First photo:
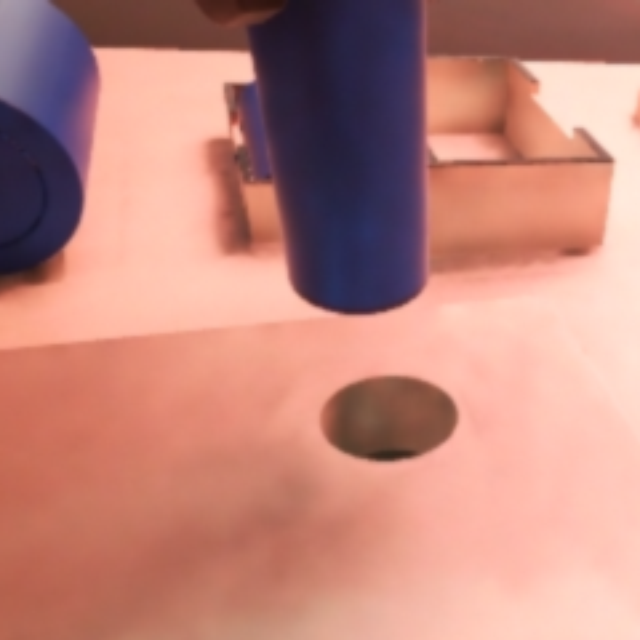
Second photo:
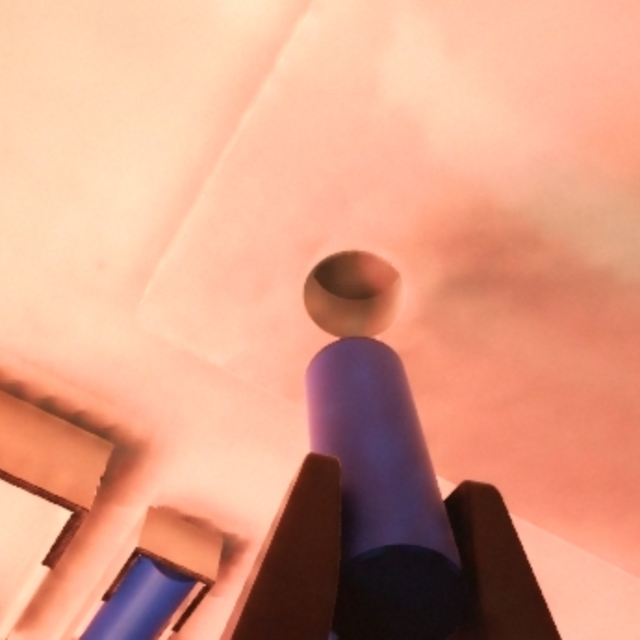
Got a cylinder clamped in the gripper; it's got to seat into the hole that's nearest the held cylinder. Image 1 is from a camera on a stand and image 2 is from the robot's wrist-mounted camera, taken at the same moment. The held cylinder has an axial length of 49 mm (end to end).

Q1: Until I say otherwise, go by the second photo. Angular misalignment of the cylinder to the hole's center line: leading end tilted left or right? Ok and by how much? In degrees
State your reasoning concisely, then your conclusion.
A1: Leading end at (355, 380)
30 mm back along its center line: (376, 497)
If it were straight, that would be at (350, 515)
The difference has a component of 25.2 px right
At about 7.96 px/mm, that's 25.2 / 7.96 = 3.2 mm
Its rear end leans asin(3.2 / 30) = 6° that way, so its leading end points left
Answer: 6° left
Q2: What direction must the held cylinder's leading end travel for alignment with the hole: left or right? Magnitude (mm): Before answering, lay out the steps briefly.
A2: Leading end at (355, 380), hole at (354, 296)
Gap along the axis ≈ 19.9 mm
Pushed straight in, it lands at (357, 314)
Its miss has a component of 3.5 px right
Scale that way ≈ 5.85 px/mm
Offset = 3.5 / 5.85 = 0.6 mm
Answer: 0.6 mm left
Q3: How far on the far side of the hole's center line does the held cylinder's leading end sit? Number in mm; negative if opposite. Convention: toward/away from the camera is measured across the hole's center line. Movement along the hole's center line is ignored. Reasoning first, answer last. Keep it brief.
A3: The second photo: leading end at (355, 380), hole at (354, 296)
The first photo: leading end at (360, 274), hole at (390, 415)
Let g be the gap along the axis, d the offset away from the second photo's camera, and s the offset to the right in the second photo
s ≈ 0.6 mm
In the second photo it looks 12.9 mm out along the axis: 0.49 g + 0.87 d = 12.9
In the first photo it looks 16.8 mm out along the axis: 0.77 g + 0.49 d - 0.41 s = 16.8
Solving: g = 19.8 mm, d = 3.7 mm
Answer: +3.7
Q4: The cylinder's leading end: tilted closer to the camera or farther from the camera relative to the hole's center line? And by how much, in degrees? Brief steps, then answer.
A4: Leading end at (355, 380)
30 mm back along its center line: (376, 497)
If it were straight, that would be at (350, 515)
The difference has a component of 17.0 px closer to the camera
At about 6.08 px/mm, that's 17.0 / 6.08 = 2.8 mm
Its rear end leans asin(2.8 / 30) = 5° that way, so its leading end points farther from the camera
Answer: 5° farther
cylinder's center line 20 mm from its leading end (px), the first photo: (346, 118)
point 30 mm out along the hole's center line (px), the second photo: (350, 399)
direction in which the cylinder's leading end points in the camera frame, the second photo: [-0.06, -0.42, 0.91]
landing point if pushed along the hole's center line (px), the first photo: (367, 404)
